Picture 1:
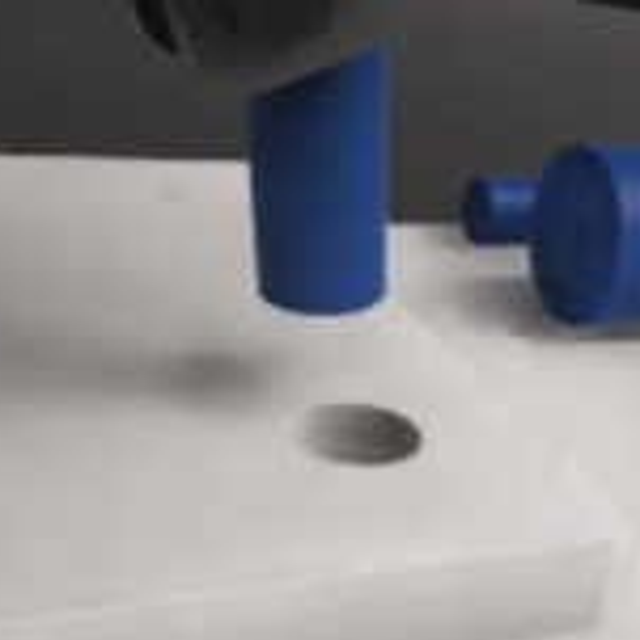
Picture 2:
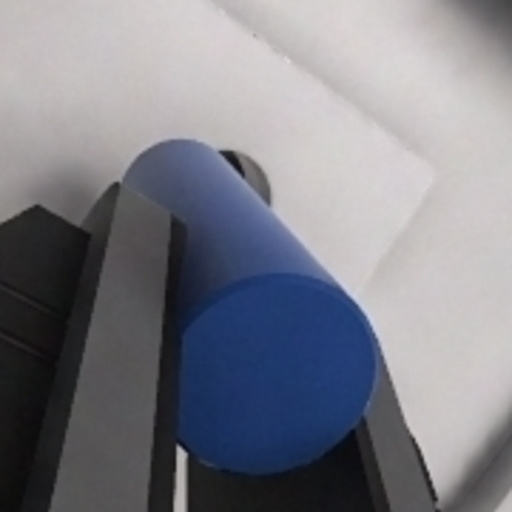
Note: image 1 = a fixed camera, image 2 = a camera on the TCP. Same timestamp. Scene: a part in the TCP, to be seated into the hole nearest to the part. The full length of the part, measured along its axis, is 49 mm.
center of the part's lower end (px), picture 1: [322, 294]
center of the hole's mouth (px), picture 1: [355, 431]
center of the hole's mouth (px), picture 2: [220, 204]
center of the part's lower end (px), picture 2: [179, 197]
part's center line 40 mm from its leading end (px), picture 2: [243, 326]
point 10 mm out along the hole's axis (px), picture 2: [238, 219]
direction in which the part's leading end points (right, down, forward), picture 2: [-0.14, -0.33, 0.93]
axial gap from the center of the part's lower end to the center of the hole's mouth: 13.9 mm
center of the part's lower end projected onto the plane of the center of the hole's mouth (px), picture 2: [159, 177]
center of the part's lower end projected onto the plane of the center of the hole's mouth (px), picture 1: [316, 395]
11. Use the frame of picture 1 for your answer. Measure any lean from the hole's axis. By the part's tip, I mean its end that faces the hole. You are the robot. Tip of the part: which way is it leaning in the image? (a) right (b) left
a
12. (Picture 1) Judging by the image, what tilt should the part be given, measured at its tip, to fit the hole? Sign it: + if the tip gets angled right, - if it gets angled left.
-6°
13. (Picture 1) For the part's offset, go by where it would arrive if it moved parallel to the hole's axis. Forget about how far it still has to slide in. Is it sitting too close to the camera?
No
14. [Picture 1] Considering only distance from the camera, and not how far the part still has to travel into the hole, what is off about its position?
It is too far from the camera
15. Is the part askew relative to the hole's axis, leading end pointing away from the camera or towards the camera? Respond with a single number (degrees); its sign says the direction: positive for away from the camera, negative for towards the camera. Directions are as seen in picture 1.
-1
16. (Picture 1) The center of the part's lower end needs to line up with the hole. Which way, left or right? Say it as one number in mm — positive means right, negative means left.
5.4
